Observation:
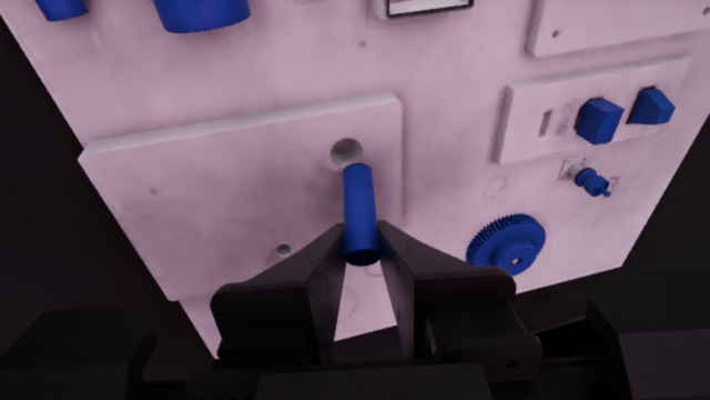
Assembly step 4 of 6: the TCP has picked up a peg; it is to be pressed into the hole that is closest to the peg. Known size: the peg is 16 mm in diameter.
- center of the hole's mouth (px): (346, 153)
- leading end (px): (357, 172)
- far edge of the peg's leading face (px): (362, 182)
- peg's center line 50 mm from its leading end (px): (362, 258)
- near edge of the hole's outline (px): (340, 139)
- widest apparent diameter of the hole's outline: 33 px
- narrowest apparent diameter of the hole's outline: 28 px
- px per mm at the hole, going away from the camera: 1.6
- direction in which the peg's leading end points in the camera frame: [-0.04, -0.80, 0.61]
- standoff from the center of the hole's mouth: 7 mm
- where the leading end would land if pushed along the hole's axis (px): (354, 165)
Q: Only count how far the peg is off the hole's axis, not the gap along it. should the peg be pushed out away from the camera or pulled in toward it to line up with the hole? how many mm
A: pulled in toward the camera, 9 mm
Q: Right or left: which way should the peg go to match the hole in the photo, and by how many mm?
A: Left, 1 mm
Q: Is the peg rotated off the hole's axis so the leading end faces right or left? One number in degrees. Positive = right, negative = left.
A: 15
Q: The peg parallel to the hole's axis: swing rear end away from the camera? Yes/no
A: no
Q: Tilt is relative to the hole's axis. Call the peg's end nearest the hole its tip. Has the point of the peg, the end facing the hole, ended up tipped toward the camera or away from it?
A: Toward the camera
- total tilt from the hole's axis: 18°
